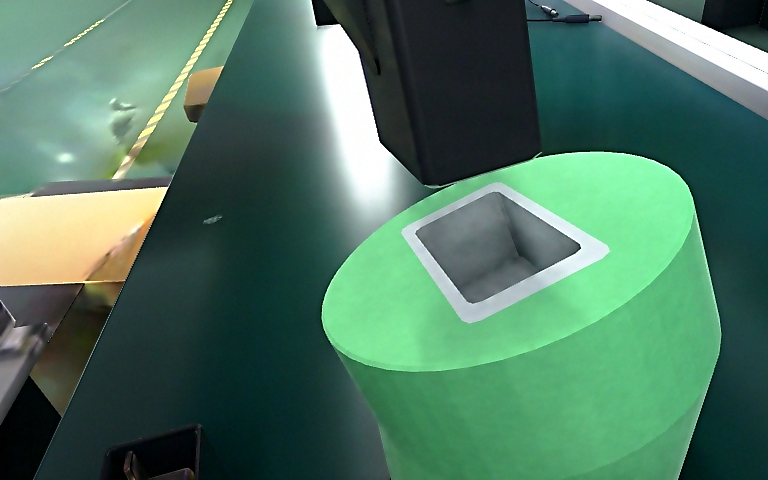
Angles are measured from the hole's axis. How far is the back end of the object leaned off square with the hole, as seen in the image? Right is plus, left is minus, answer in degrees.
11°
